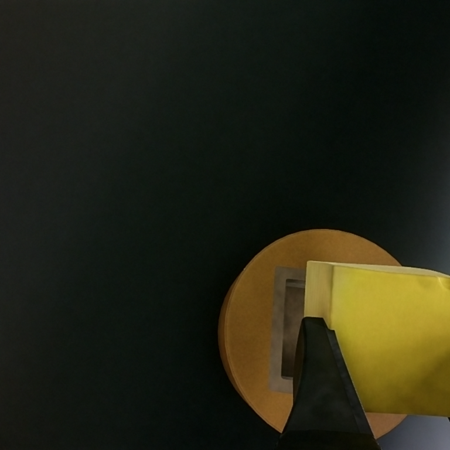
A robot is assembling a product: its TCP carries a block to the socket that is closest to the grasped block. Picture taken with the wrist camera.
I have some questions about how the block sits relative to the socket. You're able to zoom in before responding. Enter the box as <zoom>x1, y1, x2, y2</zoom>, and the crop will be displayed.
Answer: <zoom>200, 210, 440, 450</zoom>
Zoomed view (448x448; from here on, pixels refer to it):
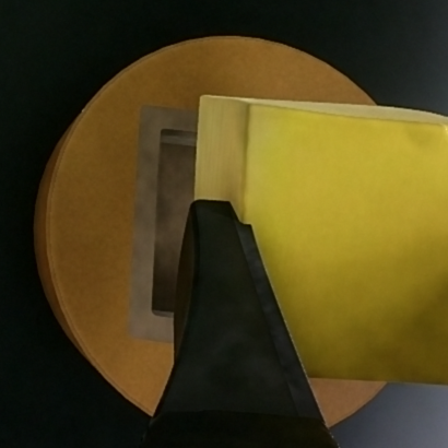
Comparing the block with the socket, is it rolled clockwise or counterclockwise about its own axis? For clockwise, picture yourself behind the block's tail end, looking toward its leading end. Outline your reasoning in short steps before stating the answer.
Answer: Across its leading end, its midline runs from (288, 303) to (298, 100)
Matched to the socket, that would run from (285, 303) to (301, 100)
So it's rolled about 2° counterclockwise
=> Counterclockwise
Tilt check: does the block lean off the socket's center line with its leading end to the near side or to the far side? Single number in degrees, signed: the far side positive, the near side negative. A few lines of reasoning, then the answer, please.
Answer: Leading end at (293, 201)
30 mm back along its center line: (357, 243)
If it were straight, that would be at (376, 190)
The difference has a component of 24.6 px to the near side
At about 7.12 px/mm, that's 24.6 / 7.12 = 3.5 mm
Its tail end leans asin(3.5 / 30) = 7° that way, so its leading end points to the far side
=> 7
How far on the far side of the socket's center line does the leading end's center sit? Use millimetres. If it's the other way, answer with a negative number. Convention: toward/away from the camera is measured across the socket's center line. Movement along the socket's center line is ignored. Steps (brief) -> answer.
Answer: Leading end at (293, 201), socket at (243, 227)
Gap along the axis ≈ 29.4 mm
Pushed straight in, it lands at (239, 208)
Its miss has a component of 1.2 px to the near side
Scale that way ≈ 4.76 px/mm
Offset = 1.2 / 4.76 = 0.3 mm
=> -0.3
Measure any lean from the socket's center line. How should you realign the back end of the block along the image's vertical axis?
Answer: Tilt it up
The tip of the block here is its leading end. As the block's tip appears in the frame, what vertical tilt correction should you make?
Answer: Tip tilted down
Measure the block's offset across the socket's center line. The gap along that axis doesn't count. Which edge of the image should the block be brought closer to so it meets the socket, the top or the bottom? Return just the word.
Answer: bottom
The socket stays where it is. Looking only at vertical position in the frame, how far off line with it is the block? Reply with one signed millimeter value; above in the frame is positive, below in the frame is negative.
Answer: +3.9 mm
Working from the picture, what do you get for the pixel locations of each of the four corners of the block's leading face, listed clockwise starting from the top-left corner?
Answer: (198, 94), (397, 105), (388, 309), (188, 297)
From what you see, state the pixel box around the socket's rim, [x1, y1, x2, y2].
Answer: [151, 128, 331, 331]
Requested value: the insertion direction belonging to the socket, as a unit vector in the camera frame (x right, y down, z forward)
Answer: [-0.08, 0.25, 0.96]
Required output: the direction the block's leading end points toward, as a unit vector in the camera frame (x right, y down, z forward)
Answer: [0.01, 0.03, 1.00]
